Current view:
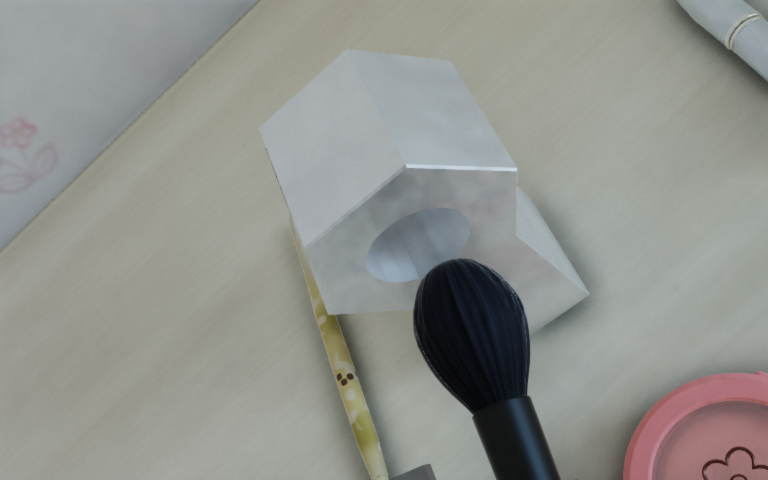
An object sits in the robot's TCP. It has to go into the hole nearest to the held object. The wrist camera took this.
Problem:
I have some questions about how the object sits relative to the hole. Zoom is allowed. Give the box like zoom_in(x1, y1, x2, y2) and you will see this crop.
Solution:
zoom_in(190, 80, 590, 480)
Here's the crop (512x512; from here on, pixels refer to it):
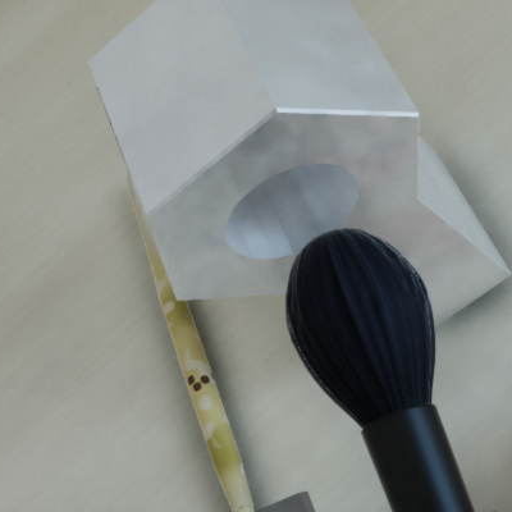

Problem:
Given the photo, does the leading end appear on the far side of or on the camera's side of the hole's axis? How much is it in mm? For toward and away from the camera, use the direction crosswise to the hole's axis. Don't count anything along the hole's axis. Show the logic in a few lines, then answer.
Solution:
Leading end at (327, 236), hole at (293, 213)
Gap along the axis ≈ 4.8 mm
Pushed straight in, it lands at (318, 217)
Its miss has a component of 15.6 px away from the camera
Scale that way ≈ 2.78 px/mm
Offset = 15.6 / 2.78 = 5.6 mm
Final answer: far side, 5.6 mm

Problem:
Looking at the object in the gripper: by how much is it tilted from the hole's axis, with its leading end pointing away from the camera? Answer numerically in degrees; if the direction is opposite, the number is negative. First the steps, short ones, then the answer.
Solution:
If it were straight, the object would be seen about 58° from end-on
It's seen about 69° from end-on
Its back end leans 69 - 58 = 11° away from the camera, so its leading end points towards the camera
Final answer: -11

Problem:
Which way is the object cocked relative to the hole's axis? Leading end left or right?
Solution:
right

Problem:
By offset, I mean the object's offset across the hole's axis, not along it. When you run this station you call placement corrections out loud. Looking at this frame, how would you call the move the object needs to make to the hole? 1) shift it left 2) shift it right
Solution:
1

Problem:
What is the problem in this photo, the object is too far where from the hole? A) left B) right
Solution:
B

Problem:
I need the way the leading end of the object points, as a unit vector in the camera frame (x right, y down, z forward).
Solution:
[-0.31, -0.86, 0.40]

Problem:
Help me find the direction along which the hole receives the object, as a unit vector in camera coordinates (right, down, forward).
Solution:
[-0.34, -0.74, 0.58]
